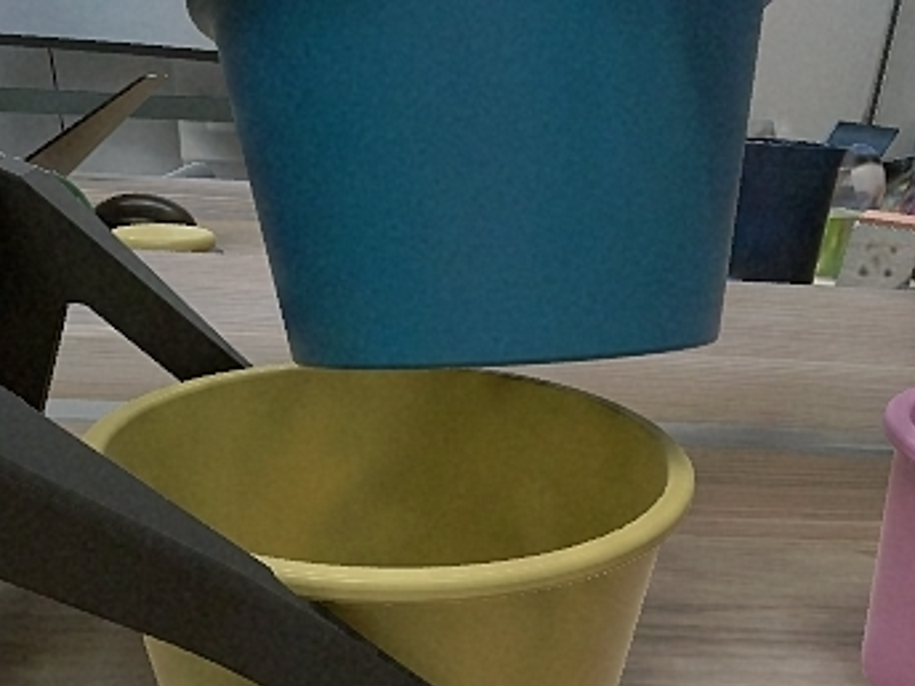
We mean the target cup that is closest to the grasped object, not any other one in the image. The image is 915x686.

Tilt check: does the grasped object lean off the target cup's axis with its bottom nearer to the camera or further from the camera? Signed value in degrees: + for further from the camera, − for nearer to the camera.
-11

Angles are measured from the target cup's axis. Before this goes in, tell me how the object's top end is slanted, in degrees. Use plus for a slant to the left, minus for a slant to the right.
+6°

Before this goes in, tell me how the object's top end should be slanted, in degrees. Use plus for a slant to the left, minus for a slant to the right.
-6°

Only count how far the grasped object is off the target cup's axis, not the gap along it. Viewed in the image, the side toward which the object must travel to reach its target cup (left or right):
Left

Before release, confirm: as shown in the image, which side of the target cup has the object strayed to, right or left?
Right

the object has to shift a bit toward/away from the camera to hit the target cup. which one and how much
toward, 14 mm

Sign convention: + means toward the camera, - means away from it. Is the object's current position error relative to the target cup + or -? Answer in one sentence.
The error is -.
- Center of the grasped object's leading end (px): (504, 350)
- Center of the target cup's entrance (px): (393, 440)
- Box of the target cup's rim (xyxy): [100, 364, 668, 567]
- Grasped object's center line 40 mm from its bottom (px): (490, 60)
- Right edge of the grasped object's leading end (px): (712, 338)
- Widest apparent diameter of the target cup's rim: 567 px
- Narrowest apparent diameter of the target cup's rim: 201 px
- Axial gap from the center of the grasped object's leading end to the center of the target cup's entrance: 11 mm
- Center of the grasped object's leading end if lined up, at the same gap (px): (393, 369)
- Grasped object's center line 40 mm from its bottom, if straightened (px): (522, 54)
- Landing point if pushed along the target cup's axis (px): (500, 416)
